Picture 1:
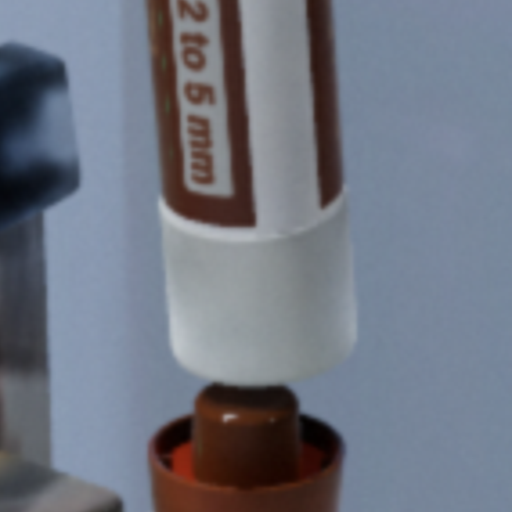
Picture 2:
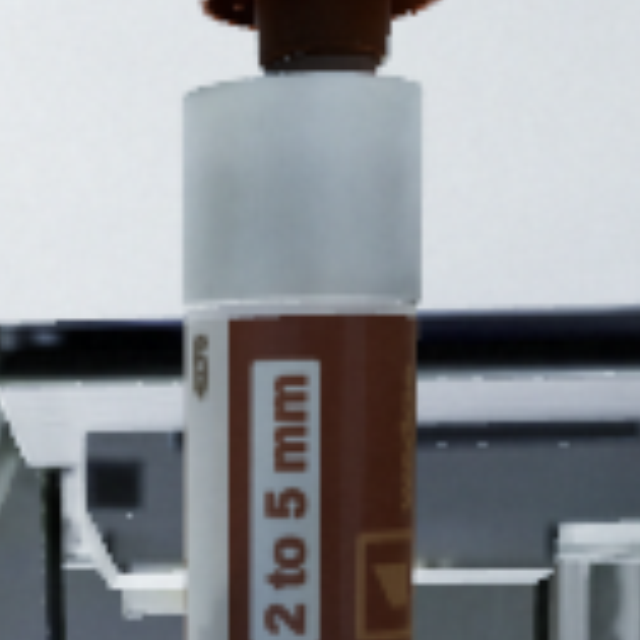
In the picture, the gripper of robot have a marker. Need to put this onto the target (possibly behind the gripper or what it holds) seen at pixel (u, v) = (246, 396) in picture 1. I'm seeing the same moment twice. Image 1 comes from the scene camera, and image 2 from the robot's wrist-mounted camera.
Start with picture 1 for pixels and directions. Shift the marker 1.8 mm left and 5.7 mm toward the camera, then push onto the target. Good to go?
Not yet. Swing the marker's rear end 4° right and 4° away from the camera, pivoting on its leading end. Then make that move, and slide it straight on.
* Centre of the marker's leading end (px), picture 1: [264, 343]
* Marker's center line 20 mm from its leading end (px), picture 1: [250, 156]
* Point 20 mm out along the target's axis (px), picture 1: [245, 202]
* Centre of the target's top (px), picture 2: [323, 69]
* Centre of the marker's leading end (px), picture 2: [301, 91]
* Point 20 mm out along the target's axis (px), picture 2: [325, 330]
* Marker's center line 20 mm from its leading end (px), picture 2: [299, 362]
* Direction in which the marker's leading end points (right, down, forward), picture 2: [-0.02, -0.99, -0.13]
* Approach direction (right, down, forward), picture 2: [-0.01, -1.00, -0.03]
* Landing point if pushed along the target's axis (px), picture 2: [300, 51]
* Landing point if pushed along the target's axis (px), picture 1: [264, 371]
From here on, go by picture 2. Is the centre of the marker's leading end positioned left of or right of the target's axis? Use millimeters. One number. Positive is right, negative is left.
-1.7
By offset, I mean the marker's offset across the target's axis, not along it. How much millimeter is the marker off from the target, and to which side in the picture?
1.7 mm to the left
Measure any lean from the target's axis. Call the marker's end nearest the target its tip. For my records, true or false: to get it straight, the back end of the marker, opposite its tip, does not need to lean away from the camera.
True
